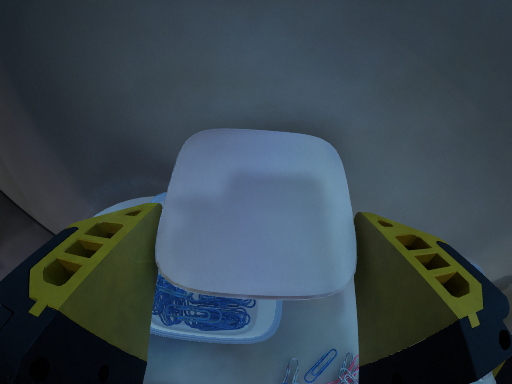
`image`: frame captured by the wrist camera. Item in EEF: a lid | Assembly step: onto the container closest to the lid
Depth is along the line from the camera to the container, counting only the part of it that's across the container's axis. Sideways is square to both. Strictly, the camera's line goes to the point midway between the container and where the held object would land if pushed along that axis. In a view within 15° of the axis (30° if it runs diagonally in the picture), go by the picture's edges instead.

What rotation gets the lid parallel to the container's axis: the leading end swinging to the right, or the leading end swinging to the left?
Left
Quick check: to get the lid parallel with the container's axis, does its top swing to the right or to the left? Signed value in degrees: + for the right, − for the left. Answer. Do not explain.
11.1
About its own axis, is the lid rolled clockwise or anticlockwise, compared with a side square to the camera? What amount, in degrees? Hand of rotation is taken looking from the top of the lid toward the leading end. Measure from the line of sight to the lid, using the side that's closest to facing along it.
3.9° anticlockwise
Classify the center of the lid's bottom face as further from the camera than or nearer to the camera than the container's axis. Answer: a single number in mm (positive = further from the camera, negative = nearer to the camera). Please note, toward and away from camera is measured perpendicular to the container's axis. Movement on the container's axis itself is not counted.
24.2
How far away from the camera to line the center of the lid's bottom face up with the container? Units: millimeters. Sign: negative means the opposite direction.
-24.2
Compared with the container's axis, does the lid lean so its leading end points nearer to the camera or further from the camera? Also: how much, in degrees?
7.9° further
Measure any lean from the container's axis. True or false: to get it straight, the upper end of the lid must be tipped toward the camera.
False
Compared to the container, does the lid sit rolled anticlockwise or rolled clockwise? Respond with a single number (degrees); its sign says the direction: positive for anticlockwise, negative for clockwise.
-1.0
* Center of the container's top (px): (209, 262)
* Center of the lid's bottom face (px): (259, 204)
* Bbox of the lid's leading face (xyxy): [151, 134, 356, 297]
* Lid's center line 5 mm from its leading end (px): (259, 198)
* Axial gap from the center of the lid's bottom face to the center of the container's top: 26.8 mm
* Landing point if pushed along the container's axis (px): (244, 230)
